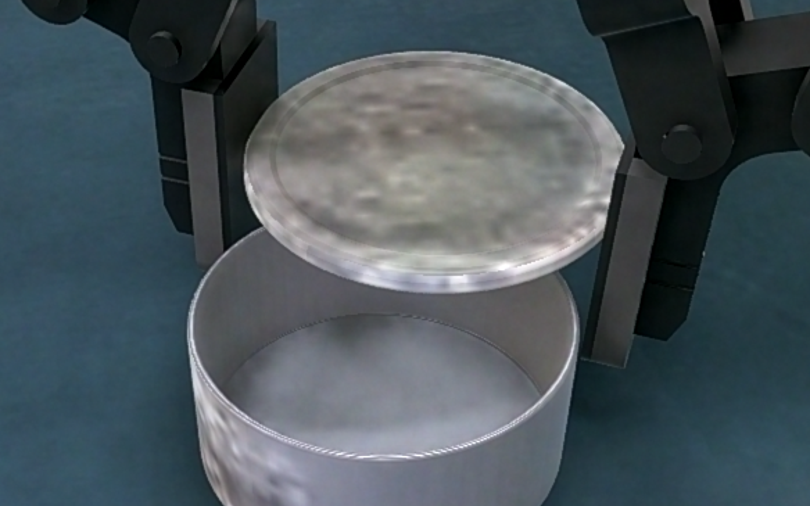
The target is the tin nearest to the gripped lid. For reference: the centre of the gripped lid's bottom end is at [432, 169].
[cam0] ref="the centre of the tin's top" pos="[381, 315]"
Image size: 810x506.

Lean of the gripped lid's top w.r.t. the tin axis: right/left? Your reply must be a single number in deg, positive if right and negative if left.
1
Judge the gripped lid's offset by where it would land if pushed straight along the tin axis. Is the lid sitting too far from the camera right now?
Yes
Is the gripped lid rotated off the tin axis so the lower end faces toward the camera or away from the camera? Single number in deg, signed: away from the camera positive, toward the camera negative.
1
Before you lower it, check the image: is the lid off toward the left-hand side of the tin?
No
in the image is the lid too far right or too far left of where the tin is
too far right
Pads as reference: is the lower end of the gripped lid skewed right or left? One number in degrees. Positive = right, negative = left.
0
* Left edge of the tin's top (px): [186, 310]
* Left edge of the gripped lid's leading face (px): [245, 164]
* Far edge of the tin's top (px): [387, 196]
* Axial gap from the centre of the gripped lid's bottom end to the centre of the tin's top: 8 mm
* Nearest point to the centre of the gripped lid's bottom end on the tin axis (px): [381, 273]
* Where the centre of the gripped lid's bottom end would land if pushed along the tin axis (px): [430, 211]
